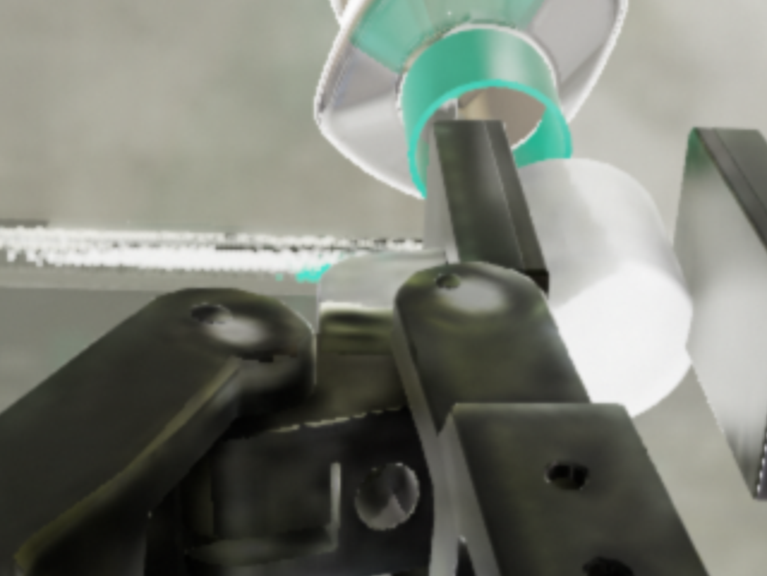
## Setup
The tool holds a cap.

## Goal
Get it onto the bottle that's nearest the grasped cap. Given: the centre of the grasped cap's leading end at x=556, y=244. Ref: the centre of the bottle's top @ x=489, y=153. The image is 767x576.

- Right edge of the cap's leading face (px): x=659, y=218
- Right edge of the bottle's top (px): x=571, y=133
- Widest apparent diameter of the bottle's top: 165 px
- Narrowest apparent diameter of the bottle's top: 143 px
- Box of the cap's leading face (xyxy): [452, 156, 660, 326]
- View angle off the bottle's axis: 29°
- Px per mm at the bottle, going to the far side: 7.1
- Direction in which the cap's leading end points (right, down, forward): [-0.03, -0.55, 0.83]
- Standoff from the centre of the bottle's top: 21.2 mm
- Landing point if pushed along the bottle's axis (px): x=531, y=156
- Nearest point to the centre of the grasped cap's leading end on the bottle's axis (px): x=510, y=242
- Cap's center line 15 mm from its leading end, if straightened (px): x=577, y=319
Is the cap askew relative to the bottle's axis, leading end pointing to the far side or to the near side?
Near side
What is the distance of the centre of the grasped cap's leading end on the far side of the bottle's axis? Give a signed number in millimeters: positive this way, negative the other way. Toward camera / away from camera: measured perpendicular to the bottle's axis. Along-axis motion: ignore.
1.7
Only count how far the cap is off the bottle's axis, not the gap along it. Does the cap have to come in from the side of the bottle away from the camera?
Yes
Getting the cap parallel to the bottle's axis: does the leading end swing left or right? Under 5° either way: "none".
none
